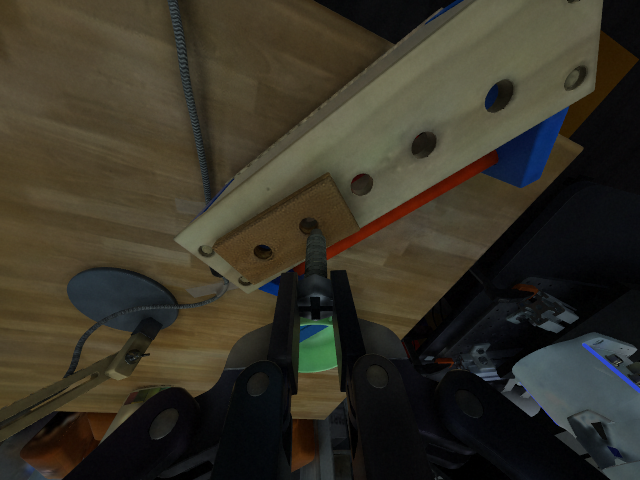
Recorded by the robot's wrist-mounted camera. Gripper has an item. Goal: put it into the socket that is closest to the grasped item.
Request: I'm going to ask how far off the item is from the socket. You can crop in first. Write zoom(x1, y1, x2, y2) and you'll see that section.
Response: zoom(260, 180, 360, 280)
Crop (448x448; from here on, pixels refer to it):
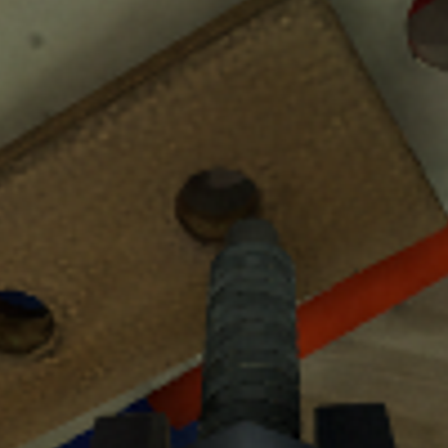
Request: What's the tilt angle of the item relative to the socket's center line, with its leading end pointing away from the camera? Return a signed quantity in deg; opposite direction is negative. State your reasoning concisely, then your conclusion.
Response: If it were straight, the item would be seen about 32° from end-on
It's seen about 37° from end-on
Its rear end leans 37 - 32 = 5° further from the camera, so its leading end points nearer to the camera
So: -5
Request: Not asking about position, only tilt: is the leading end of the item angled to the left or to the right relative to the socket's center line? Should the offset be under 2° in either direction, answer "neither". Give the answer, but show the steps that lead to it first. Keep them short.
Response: Leading end at (252, 237)
30 mm back along its center line: (250, 403)
If it were straight, that would be at (268, 385)
The difference has a component of 19.1 px to the left
At about 9.27 px/mm, that's 19.1 / 9.27 = 2.1 mm
Its rear end leans asin(2.1 / 30) = 4° that way, so its leading end points to the right
So: Right
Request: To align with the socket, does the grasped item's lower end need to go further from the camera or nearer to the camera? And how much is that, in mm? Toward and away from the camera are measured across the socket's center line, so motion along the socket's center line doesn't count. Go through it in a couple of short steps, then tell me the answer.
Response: Leading end at (252, 237), socket at (219, 208)
Gap along the axis ≈ 7.9 mm
Pushed straight in, it lands at (249, 208)
Its miss has a component of 2.5 px further from the camera
Scale that way ≈ 6.17 px/mm
Offset = 2.5 / 6.17 = 0.4 mm
So: Nearer, 0.4 mm
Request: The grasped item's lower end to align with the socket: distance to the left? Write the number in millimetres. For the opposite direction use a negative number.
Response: 4.2
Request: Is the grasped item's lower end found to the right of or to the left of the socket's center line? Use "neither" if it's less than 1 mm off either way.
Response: Right
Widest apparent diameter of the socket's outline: 87 px
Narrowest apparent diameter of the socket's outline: 74 px
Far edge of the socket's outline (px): (222, 245)
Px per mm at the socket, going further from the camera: 6.2
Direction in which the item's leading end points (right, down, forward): [-0.01, -0.63, 0.78]
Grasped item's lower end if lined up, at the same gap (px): (220, 237)
